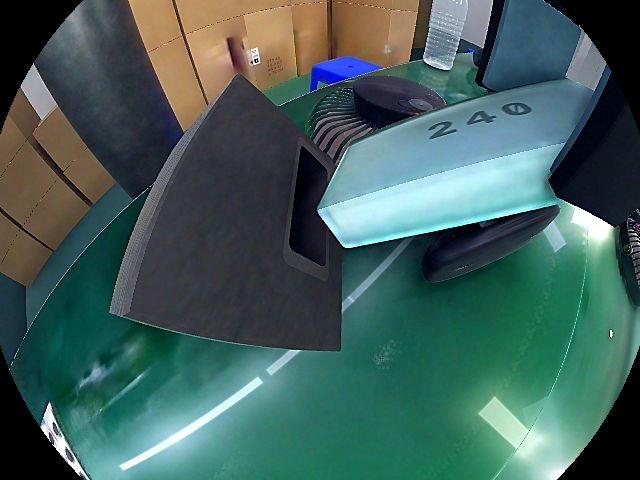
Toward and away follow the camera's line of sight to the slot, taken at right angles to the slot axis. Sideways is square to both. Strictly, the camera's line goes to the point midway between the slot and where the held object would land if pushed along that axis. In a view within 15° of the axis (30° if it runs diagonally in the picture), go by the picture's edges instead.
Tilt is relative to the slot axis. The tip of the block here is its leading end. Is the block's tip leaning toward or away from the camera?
It's leaning away from the camera.
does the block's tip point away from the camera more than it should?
yes
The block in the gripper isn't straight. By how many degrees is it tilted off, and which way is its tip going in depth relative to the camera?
4.4°, tip away from the camera
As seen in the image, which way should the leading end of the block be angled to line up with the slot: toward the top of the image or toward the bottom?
bottom
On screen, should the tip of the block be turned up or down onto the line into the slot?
down
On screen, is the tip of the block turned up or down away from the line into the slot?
up
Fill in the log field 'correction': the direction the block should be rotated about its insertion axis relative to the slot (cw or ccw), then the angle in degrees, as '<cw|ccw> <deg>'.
ccw 19.4
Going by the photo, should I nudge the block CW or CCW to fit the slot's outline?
Nudge it 19.4° CCW.
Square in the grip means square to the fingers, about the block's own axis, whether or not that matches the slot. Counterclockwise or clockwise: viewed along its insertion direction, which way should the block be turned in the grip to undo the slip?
It should be turned counterclockwise in the grip.
